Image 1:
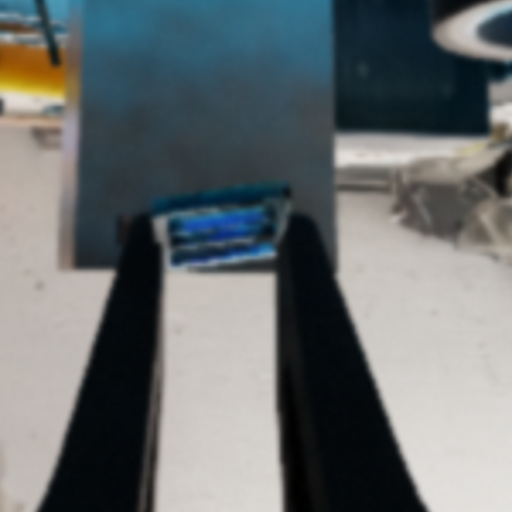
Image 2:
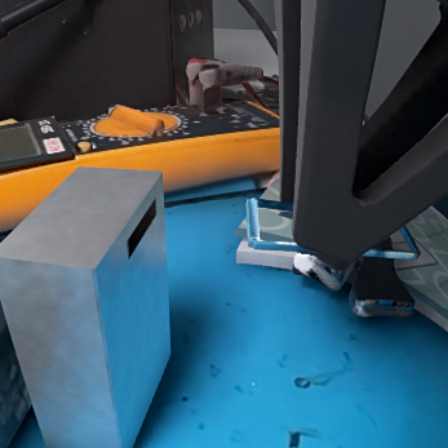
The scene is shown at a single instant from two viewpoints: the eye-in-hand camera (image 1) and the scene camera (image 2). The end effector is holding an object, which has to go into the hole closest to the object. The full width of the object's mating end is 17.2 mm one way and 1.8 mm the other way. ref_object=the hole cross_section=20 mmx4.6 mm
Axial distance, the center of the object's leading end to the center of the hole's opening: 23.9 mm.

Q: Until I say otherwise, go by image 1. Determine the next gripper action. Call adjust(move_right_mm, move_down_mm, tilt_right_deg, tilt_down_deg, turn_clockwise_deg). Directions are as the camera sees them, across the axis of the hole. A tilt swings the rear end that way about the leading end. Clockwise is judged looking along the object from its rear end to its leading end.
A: adjust(0.3, -4.2, 10, 8, 7)

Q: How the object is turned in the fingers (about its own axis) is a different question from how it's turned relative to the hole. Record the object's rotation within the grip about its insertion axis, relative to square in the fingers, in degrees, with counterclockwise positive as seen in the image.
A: +8°

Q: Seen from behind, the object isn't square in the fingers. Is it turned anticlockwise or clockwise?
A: anticlockwise

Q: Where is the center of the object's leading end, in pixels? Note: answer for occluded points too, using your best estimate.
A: [220, 256]

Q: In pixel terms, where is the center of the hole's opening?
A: [182, 232]

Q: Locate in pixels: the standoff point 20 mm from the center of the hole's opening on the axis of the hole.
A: [214, 226]

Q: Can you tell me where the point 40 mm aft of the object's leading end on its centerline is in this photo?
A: [258, 193]

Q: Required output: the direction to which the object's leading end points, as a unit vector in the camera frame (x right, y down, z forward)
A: [-0.07, 0.35, 0.94]

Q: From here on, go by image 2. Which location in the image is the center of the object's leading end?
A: [247, 221]

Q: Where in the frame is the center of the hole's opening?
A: [142, 226]

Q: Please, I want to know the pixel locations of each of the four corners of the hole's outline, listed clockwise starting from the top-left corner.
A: [154, 199], [155, 215], [129, 258], [127, 240]

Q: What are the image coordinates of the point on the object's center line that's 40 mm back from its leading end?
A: [413, 248]

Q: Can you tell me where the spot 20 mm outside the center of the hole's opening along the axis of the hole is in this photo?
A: [228, 236]

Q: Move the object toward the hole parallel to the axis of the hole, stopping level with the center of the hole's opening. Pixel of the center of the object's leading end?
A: [142, 210]

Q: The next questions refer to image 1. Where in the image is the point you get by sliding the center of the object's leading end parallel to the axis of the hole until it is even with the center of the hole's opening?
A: [180, 258]
